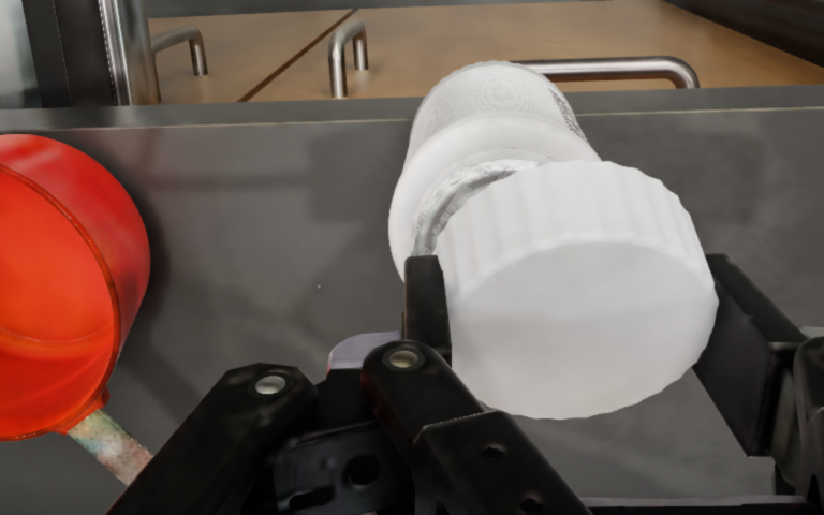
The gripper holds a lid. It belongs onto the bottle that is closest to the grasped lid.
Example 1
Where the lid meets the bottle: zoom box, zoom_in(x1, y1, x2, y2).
zoom_in(300, 5, 810, 515)
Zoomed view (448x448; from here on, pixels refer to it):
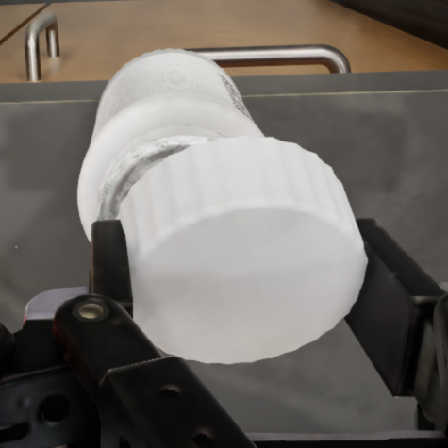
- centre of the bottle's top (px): (181, 219)
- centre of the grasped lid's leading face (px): (228, 227)
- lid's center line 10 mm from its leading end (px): (236, 260)
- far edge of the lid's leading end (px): (241, 301)
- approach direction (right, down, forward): [0.06, -0.36, 0.93]
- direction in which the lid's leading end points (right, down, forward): [-0.04, -0.68, 0.73]
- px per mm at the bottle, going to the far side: 3.9
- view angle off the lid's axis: 45°
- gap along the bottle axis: 12 mm
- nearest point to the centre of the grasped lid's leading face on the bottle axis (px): (184, 239)
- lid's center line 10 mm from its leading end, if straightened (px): (233, 245)
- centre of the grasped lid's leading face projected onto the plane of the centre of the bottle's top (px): (223, 208)
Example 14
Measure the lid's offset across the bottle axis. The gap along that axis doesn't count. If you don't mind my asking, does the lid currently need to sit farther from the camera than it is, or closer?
farther
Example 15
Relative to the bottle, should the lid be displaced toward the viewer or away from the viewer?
Away from the viewer
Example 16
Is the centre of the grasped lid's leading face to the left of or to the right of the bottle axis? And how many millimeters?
10 mm right
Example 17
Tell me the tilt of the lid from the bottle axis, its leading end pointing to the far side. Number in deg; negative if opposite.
-23
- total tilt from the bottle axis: 23°
